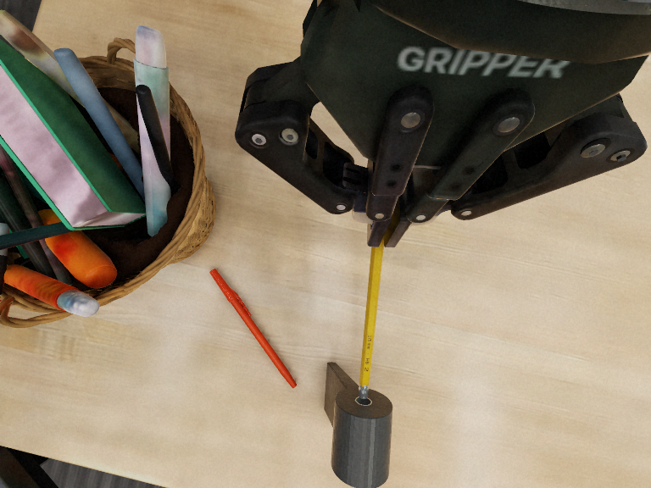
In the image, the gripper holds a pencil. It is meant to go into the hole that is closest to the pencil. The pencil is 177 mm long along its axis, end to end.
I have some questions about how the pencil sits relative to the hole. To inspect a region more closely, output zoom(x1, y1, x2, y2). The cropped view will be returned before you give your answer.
zoom(300, 350, 400, 450)
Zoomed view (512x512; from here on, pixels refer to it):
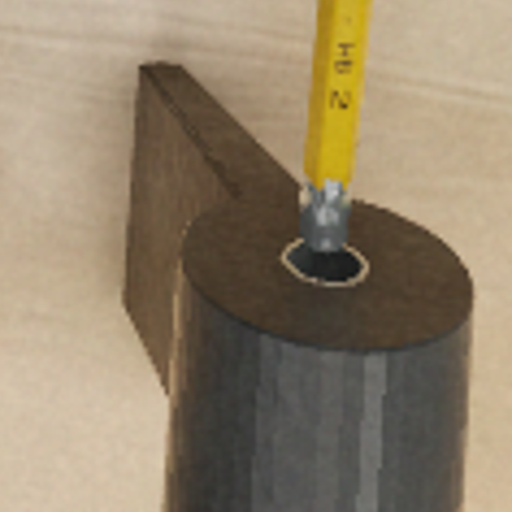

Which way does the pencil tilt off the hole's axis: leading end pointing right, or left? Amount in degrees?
1.5 degrees left

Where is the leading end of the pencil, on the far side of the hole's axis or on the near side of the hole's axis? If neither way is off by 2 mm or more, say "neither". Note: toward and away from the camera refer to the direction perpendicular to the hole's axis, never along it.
neither

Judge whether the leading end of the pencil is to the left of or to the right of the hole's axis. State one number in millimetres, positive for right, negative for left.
-0.5

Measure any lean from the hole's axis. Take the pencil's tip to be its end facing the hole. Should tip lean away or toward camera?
toward

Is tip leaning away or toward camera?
away
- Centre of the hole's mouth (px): (324, 261)
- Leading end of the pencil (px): (323, 231)
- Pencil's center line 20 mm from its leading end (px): (333, 130)
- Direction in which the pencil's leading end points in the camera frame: [-0.03, 0.95, 0.32]
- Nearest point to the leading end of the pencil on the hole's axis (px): (326, 230)
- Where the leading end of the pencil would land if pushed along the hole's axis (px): (321, 262)
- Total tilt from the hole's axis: 21.3 degrees
